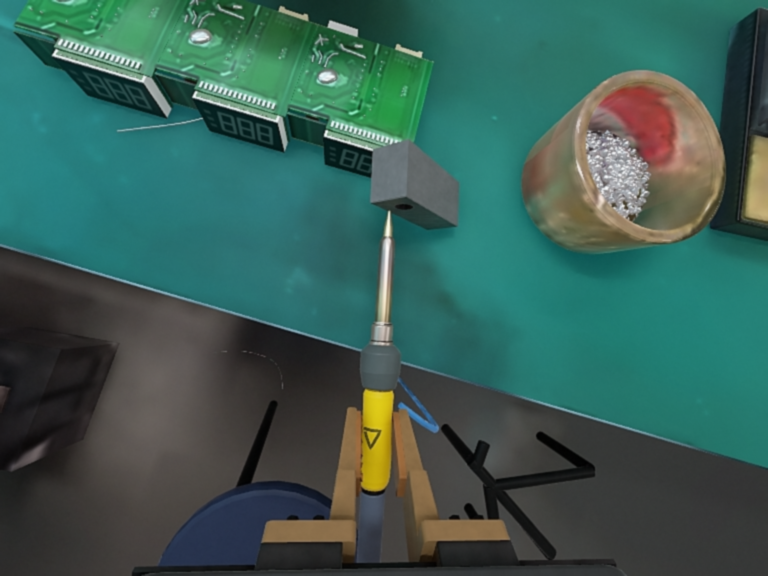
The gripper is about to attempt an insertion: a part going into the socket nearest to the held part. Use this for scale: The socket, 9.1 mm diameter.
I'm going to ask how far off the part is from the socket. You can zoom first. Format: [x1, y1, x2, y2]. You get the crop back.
[340, 180, 440, 280]
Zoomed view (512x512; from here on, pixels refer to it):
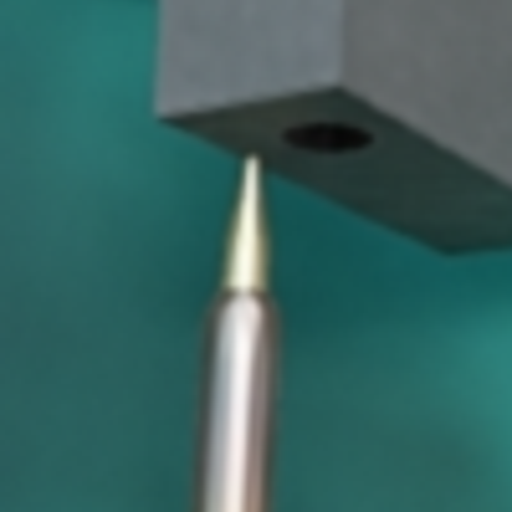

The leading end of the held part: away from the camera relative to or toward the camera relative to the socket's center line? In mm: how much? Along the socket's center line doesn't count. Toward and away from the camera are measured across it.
0 mm

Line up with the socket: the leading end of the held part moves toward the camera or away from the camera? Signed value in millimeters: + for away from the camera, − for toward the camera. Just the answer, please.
0

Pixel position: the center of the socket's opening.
(327, 138)

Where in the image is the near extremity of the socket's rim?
(328, 123)

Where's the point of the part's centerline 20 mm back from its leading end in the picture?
(240, 356)

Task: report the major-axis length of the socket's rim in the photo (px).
93 px

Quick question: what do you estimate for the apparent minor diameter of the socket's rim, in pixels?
29 px

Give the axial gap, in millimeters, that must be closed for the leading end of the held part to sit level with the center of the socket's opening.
2 mm

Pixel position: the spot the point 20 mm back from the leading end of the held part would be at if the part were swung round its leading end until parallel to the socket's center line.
(243, 357)

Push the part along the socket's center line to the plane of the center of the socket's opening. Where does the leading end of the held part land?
(253, 136)
